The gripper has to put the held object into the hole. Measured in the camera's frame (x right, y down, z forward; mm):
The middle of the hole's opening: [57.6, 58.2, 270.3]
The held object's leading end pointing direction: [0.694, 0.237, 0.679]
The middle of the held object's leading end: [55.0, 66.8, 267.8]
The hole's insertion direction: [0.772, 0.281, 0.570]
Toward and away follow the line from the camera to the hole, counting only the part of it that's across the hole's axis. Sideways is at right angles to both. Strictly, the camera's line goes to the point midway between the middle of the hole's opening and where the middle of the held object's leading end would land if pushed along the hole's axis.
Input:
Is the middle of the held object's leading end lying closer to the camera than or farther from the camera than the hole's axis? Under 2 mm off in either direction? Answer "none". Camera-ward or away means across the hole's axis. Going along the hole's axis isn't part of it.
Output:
none
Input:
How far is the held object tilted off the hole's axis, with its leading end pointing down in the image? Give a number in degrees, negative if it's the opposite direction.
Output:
-3
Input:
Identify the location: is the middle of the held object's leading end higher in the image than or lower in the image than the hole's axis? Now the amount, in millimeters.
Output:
9.3 mm lower
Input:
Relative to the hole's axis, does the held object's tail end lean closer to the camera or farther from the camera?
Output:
Closer
